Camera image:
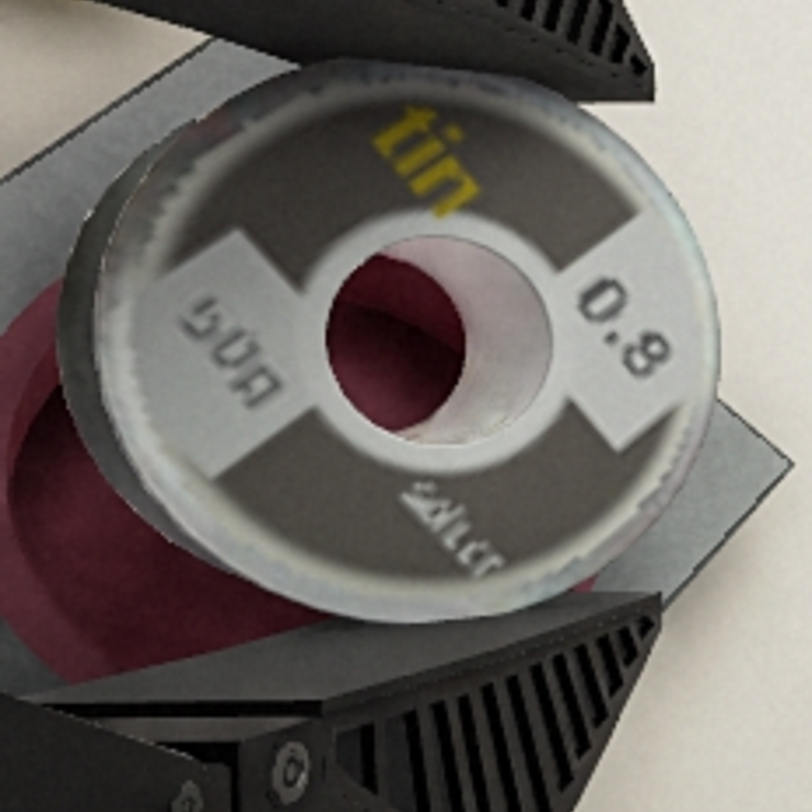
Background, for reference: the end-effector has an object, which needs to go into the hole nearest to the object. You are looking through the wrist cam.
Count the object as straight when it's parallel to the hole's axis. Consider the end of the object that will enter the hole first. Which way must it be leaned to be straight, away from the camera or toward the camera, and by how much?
Toward the camera, 16.0°
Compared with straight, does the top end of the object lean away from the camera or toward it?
toward
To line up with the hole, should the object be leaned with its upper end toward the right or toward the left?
Its upper end should be leaned toward the left.
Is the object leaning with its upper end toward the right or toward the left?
Its upper end is leaning toward the right.
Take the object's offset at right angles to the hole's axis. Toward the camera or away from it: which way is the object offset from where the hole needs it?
Away
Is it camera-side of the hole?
No.
